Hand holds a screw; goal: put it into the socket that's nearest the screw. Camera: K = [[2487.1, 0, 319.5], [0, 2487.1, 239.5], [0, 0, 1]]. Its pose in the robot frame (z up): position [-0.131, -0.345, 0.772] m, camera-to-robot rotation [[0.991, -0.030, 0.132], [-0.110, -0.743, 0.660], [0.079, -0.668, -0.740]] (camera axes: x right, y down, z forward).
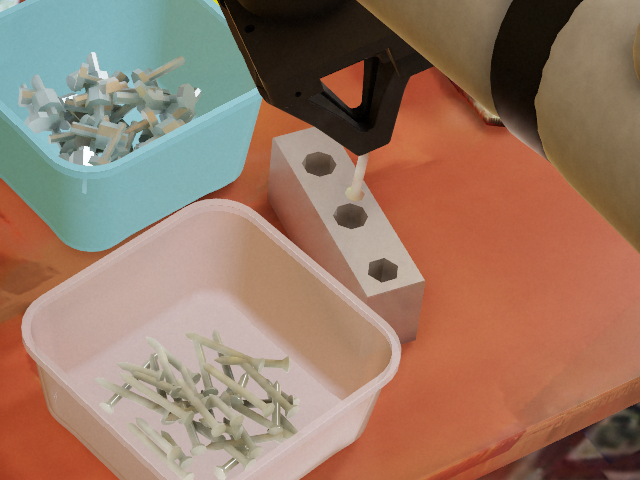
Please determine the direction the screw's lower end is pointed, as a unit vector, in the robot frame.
[-0.10, -0.08, -0.99]
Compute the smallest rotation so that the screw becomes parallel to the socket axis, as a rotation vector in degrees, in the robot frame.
[5, -6, 0]
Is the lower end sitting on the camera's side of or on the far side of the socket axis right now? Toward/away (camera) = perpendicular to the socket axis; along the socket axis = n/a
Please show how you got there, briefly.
Lower end at (354, 196), socket at (350, 216)
Gap along the axis ≈ 14.6 mm
Pushed straight in, it lands at (350, 220)
Its miss has a component of 4.6 px towards the camera
Scale that way ≈ 1.81 px/mm
Offset = 4.6 / 1.81 = 2.5 mm
Final answer: Camera's side
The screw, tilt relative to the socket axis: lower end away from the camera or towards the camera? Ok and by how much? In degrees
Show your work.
If it were straight, the screw would be seen about 43° from end-on
It's seen about 50° from end-on
Its tail end leans 50 - 43 = 7° away from the camera, so its lower end points towards the camera
Final answer: Towards, 7°
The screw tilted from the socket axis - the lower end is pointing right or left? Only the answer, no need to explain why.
Left
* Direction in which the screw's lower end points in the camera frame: [-0.17, 0.73, 0.66]
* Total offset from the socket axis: 2.6 mm
